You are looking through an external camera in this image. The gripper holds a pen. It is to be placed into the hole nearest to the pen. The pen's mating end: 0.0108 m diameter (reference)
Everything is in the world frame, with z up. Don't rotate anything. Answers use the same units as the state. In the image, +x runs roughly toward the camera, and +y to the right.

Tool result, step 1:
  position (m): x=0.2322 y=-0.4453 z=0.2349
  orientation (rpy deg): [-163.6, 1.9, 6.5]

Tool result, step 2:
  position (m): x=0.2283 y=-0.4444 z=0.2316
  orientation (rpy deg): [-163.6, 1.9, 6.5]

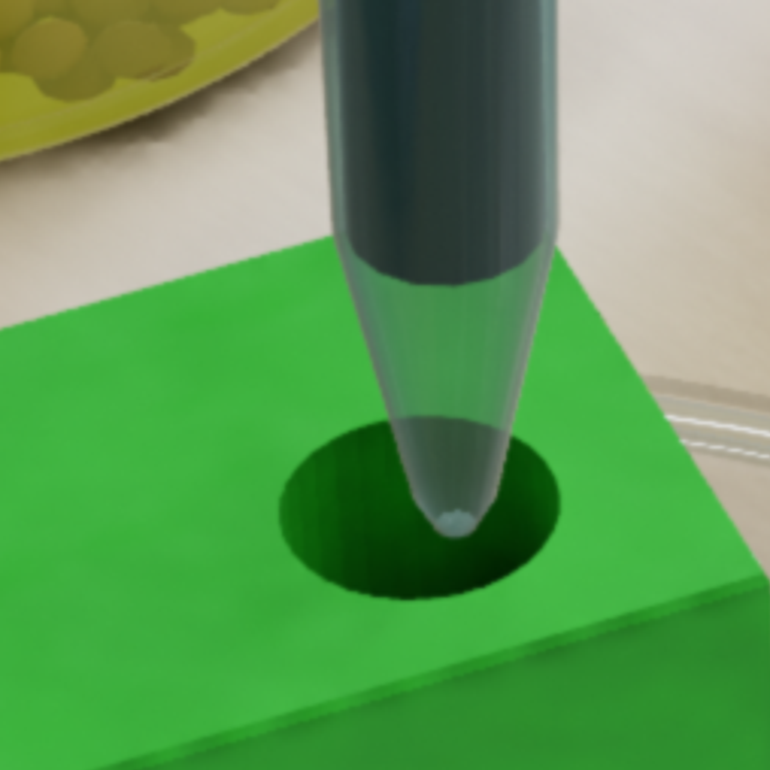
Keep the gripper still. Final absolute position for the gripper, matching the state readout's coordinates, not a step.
x=0.2283 y=-0.4444 z=0.2316
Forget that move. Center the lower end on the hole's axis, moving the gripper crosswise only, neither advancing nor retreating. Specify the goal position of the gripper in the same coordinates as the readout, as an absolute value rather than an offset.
x=0.2244 y=-0.4467 z=0.2316
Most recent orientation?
[-163.6, 1.9, 6.5]
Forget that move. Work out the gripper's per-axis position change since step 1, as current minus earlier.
x=-0.0039 y=0.0009 z=-0.0033
